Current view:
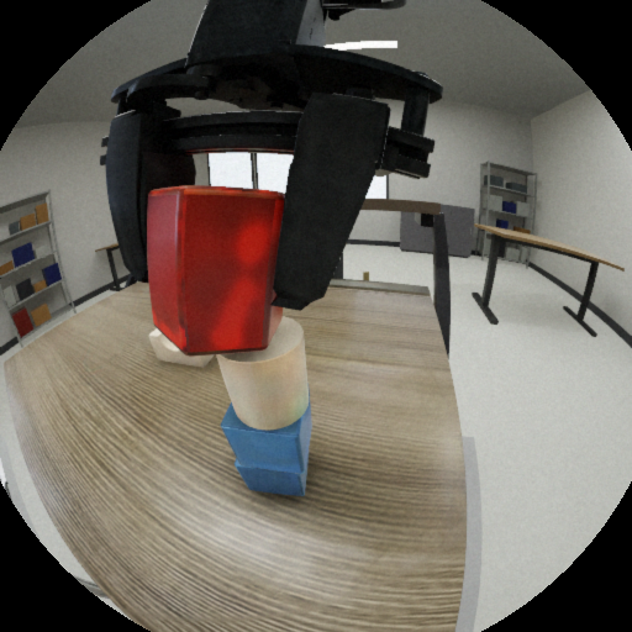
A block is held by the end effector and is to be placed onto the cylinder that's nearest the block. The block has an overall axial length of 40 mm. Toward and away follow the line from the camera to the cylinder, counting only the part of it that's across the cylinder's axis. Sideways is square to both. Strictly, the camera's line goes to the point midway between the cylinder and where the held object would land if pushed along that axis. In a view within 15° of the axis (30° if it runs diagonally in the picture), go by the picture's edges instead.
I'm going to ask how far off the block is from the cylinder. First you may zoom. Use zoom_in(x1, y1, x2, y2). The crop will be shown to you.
zoom_in(80, 170, 350, 440)
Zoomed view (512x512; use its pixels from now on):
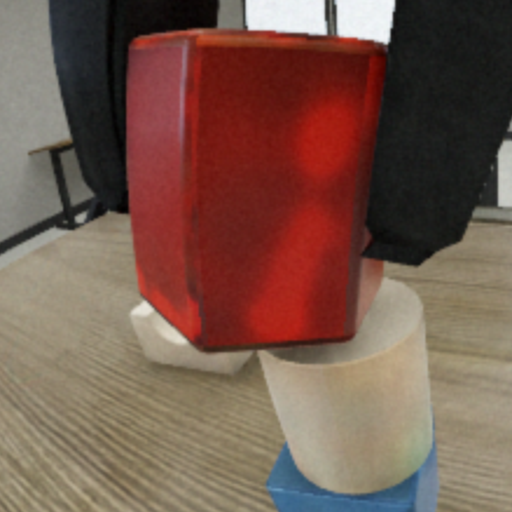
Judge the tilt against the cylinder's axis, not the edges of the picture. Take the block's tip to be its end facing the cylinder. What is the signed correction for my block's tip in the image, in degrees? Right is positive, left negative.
11°
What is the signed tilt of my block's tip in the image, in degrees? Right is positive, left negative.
-11°
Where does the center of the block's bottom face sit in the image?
(262, 292)
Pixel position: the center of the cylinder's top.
(336, 311)
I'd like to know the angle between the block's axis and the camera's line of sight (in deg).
62°
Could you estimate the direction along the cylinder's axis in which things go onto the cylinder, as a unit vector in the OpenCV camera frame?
[0.04, 0.89, 0.45]
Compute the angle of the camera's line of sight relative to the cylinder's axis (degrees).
61°
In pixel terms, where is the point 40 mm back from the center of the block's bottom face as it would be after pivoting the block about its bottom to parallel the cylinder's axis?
(221, 42)
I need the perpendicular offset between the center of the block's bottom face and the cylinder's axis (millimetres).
12.1 mm
